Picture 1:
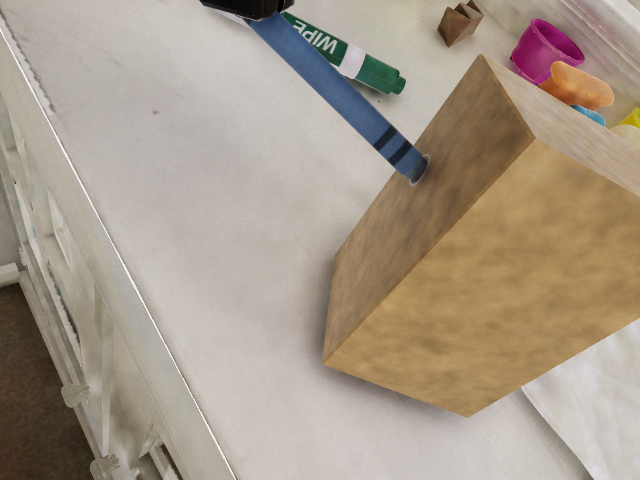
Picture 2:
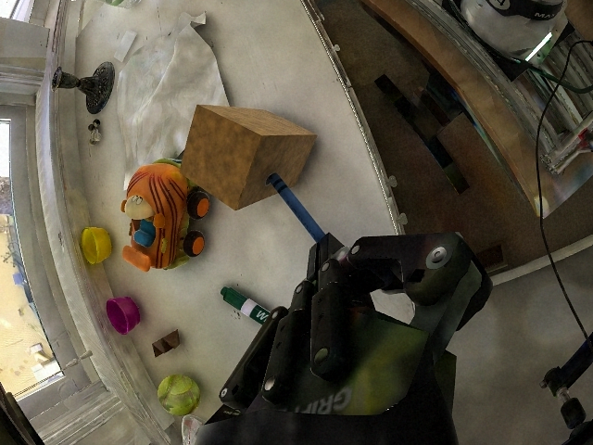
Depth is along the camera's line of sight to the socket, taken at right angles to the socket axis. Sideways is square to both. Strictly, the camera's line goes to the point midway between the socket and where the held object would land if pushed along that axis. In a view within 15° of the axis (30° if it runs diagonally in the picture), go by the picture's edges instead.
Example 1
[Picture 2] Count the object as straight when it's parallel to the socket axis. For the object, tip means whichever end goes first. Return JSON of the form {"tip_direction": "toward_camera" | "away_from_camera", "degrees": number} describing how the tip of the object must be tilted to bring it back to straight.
{"tip_direction": "toward_camera", "degrees": 4}
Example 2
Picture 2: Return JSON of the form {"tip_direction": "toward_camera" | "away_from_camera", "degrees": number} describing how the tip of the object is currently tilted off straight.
{"tip_direction": "away_from_camera", "degrees": 4}
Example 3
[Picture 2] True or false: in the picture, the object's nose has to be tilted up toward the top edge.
False
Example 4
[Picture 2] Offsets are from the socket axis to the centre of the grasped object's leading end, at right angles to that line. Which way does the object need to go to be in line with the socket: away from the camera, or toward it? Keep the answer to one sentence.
It needs to go away from the camera.
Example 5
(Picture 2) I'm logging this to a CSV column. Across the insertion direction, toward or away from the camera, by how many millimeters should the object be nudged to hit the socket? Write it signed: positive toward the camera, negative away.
-3
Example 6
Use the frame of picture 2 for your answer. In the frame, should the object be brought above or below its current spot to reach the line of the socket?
Below
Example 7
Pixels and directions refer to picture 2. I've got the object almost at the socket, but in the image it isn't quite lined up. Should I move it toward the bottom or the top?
bottom
